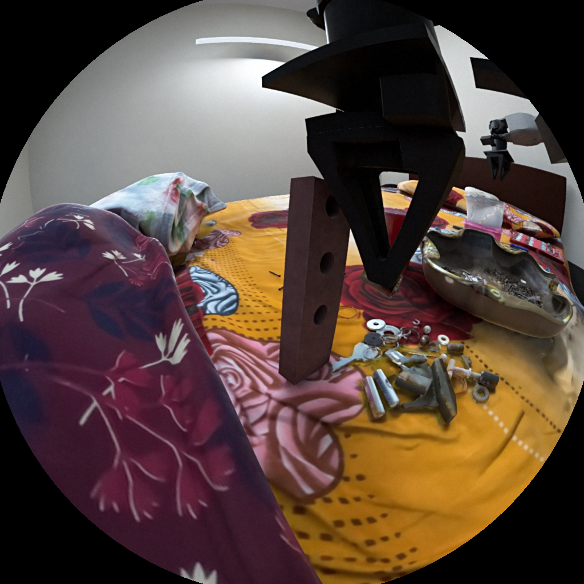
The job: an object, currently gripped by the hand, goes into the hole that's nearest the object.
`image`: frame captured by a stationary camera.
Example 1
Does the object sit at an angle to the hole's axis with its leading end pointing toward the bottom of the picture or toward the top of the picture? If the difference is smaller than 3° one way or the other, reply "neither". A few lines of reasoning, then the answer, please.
Leading end at [367, 270]
10 mm back along its center line: [381, 278]
If it were straight, that would be at [382, 274]
The difference has a component of 4.2 px toward the bottom of the picture
At about 1.74 px/mm, that's 4.2 / 1.74 = 2.4 mm
Its rear end leans asin(2.4 / 10) = 14° that way, so its leading end points toward the top of the picture
So: Up
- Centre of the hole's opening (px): [327, 263]
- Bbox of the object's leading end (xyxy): [360, 259, 374, 281]
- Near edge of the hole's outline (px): [320, 261]
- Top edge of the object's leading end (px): [373, 259]
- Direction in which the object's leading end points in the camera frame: [-0.69, -0.52, 0.51]
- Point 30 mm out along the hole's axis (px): [366, 274]
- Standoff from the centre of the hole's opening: 30.2 mm
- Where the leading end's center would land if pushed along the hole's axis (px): [327, 259]
